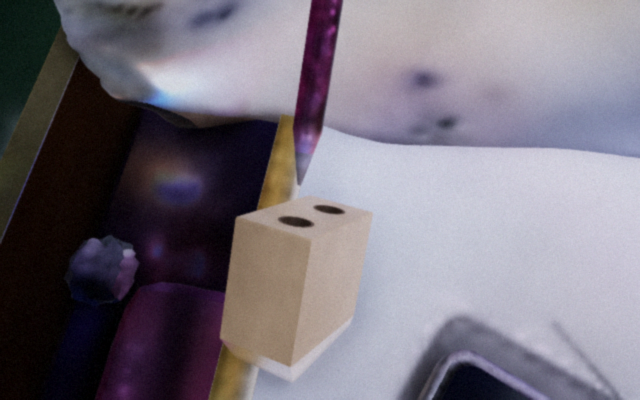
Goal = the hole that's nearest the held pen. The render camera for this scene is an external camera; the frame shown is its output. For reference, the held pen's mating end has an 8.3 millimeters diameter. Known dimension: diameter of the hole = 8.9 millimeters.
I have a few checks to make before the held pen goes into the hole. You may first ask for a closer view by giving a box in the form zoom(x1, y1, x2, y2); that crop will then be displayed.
zoom(220, 90, 370, 240)
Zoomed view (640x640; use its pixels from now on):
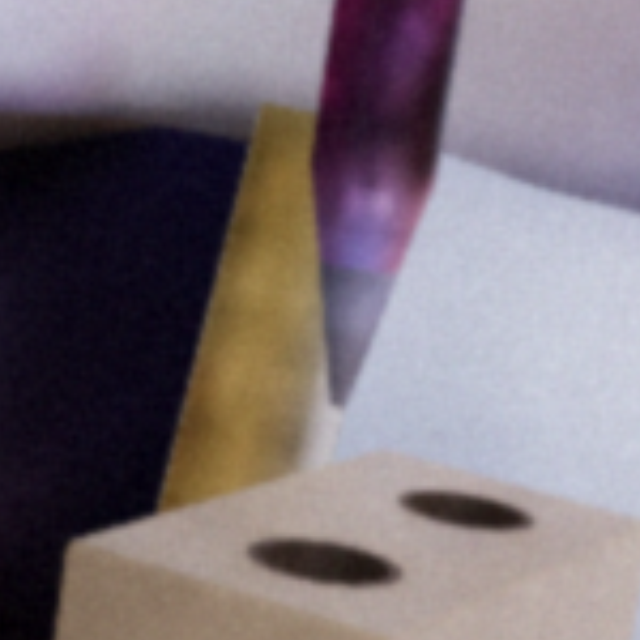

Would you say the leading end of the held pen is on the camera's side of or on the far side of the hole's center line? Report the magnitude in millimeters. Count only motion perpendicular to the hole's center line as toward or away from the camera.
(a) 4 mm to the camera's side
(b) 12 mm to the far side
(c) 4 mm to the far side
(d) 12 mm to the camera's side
a

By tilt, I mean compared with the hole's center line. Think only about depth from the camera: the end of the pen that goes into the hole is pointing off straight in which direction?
Toward the camera

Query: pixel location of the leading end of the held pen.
(337, 406)

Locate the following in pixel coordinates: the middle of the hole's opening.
(324, 562)

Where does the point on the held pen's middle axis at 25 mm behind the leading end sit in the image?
(397, 14)

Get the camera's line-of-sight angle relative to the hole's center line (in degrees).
74.2°

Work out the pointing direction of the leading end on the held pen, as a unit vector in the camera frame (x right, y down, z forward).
[-0.15, 0.98, 0.13]

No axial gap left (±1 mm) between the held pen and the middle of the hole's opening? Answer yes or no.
no

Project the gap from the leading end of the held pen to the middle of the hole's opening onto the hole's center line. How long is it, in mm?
11 mm

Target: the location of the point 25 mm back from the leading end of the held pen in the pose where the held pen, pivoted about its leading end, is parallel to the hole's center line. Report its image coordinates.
(399, 14)

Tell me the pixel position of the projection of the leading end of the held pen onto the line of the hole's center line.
(351, 396)

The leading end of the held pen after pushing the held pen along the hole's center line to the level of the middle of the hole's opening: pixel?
(311, 575)
